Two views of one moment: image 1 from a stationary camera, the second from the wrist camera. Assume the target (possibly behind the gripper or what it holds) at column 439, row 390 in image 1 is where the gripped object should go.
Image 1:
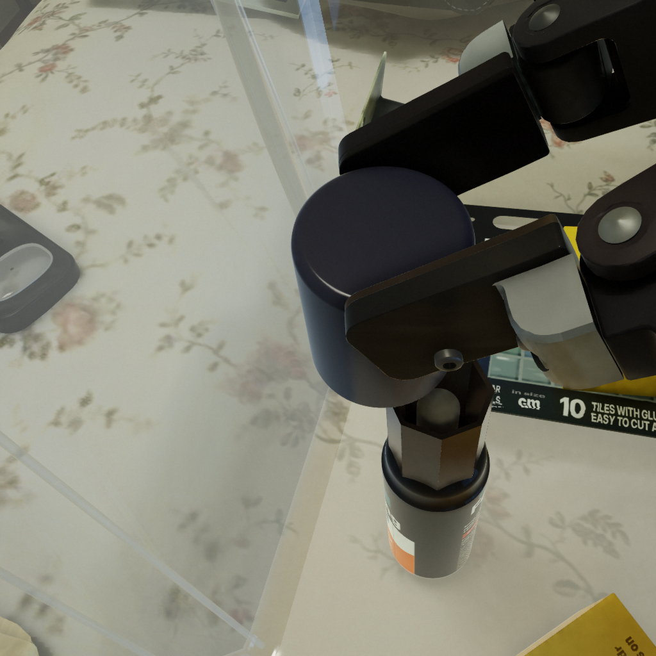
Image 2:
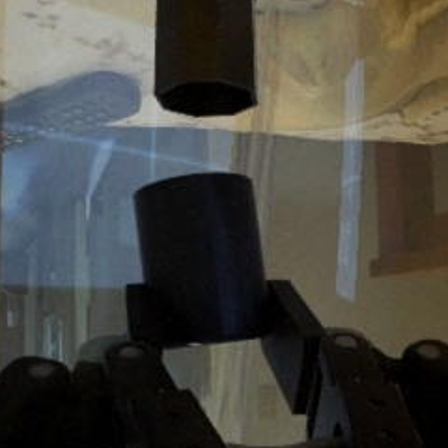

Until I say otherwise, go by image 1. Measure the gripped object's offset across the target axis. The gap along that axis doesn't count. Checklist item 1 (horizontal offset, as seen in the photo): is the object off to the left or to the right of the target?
Left
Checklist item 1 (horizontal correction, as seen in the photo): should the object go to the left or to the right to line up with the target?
Right
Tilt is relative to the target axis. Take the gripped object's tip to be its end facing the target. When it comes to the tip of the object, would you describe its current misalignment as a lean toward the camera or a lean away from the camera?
Away
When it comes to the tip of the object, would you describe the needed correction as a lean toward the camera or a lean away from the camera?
Toward
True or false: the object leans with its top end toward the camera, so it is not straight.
True
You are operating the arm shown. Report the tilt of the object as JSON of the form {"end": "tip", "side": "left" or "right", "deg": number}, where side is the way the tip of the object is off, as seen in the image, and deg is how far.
{"end": "tip", "side": "left", "deg": 3}
